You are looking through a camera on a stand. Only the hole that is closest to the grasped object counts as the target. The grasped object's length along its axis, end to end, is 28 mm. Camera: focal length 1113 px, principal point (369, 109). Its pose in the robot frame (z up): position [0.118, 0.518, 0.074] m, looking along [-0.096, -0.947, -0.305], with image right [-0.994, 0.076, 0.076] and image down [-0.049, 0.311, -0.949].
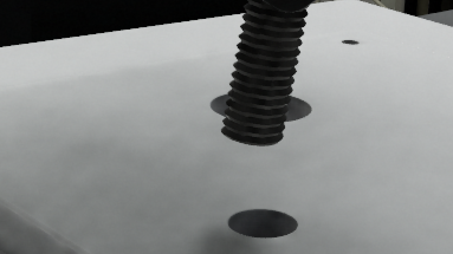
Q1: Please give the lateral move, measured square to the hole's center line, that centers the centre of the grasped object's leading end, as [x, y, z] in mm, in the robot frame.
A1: [-2.0, 5.3, 0.0]
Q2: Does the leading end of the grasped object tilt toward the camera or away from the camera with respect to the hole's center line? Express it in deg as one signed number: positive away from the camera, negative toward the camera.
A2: -1
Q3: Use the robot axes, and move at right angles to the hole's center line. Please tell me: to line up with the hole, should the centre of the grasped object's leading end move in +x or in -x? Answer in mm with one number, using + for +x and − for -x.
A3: -2.0
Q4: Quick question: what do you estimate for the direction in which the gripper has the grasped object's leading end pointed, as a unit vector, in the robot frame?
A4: [0.14, 0.03, -0.99]
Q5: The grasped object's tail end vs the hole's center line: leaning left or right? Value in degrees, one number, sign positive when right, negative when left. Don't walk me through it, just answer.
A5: 8
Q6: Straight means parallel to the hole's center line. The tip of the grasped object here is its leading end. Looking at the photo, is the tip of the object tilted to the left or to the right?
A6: To the left.
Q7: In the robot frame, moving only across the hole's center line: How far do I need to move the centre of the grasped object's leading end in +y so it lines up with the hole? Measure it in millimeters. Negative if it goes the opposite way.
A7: 5.3
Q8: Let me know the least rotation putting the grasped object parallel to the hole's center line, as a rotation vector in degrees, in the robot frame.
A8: [-1, 8, 0]
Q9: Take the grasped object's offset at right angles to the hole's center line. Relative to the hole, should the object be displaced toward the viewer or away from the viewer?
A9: Toward the viewer
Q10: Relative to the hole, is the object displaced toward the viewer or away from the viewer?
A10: Away from the viewer
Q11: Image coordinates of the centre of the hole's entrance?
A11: (262, 222)
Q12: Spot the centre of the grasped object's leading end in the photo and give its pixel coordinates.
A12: (251, 136)
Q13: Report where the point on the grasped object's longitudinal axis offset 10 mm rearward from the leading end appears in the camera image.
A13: (265, 63)
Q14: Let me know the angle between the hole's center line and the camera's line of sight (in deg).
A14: 66°
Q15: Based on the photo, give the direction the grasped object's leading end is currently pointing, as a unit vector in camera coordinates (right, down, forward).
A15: [-0.21, 0.94, 0.26]
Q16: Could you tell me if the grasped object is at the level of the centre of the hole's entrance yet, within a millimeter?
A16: No
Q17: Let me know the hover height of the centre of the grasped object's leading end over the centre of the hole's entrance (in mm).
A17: 10.0 mm
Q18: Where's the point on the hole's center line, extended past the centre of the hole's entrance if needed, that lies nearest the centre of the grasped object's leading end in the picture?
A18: (266, 150)
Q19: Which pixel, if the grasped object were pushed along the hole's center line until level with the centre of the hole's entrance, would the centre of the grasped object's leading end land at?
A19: (248, 206)
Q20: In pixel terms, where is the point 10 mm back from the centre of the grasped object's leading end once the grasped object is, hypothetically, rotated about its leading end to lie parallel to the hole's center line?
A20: (255, 63)
